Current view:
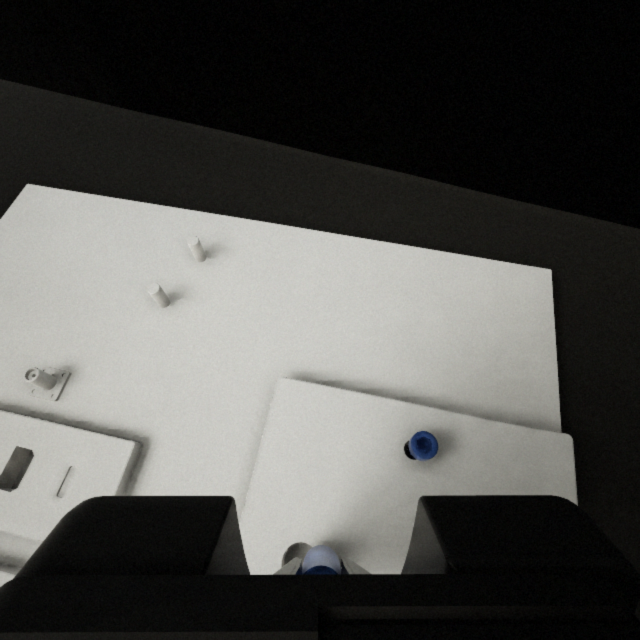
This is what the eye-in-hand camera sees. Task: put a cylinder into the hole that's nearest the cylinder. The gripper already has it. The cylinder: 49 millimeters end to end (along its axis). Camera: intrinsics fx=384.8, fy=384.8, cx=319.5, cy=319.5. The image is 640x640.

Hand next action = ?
Swing the cylinder's tail end 3 degrees toward the top of the picture, pivoting on its leading end. Move the cylinder 0.0093 m to the left. Then slide it straight in.

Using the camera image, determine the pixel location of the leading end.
(321, 565)

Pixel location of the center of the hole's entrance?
(300, 564)

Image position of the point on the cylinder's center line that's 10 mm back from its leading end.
(321, 570)

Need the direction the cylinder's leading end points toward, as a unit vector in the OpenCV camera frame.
[0.01, 0.40, 0.92]

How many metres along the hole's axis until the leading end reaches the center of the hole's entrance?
Hard to tell when looking along the axis: about 0.0000 to 0.0120 m. A side view would help.

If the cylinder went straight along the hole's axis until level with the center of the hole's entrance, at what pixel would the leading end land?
(321, 564)
